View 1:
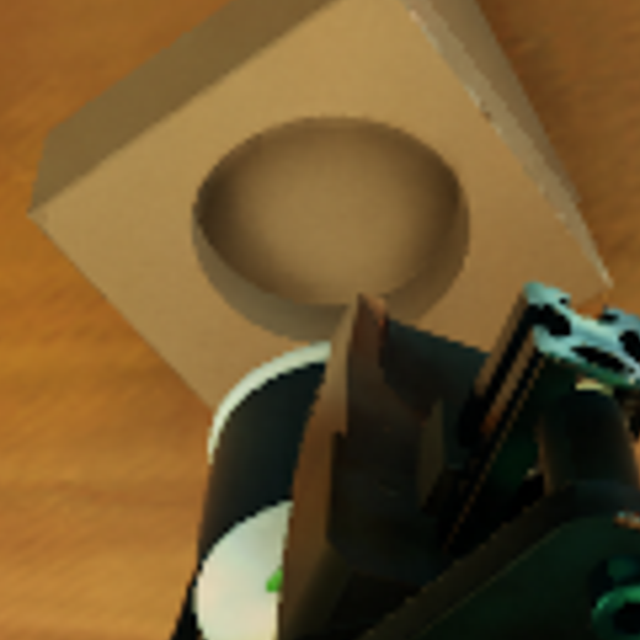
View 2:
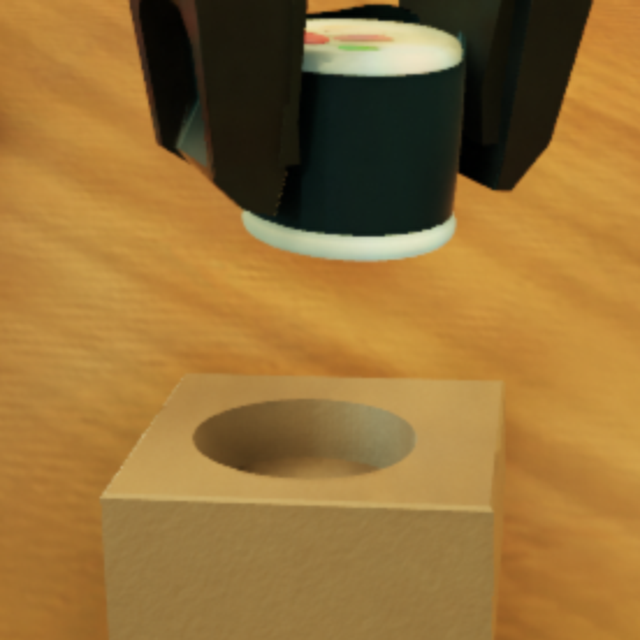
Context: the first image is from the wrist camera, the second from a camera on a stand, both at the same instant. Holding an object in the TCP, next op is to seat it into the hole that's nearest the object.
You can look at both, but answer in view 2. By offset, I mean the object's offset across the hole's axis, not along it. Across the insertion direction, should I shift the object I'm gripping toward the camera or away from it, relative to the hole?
I should shift it toward the camera.
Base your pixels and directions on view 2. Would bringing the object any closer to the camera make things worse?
No
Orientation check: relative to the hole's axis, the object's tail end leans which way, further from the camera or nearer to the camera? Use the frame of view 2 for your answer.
Nearer
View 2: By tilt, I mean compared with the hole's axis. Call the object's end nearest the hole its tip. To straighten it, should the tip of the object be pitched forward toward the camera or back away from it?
The tip should be pitched forward toward the camera.
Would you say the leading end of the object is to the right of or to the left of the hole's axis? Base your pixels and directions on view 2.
Right
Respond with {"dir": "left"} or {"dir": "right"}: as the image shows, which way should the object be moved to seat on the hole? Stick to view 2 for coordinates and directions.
{"dir": "left"}
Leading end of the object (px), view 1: [360, 449]
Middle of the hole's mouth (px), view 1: [331, 233]
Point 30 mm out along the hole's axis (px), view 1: [352, 366]
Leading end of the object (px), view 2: [349, 230]
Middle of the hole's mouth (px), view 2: [305, 436]
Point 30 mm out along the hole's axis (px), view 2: [301, 245]
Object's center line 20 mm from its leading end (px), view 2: [352, 101]
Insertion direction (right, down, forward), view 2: [0.02, 0.96, 0.28]
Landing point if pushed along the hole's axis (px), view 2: [351, 415]
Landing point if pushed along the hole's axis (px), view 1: [339, 310]
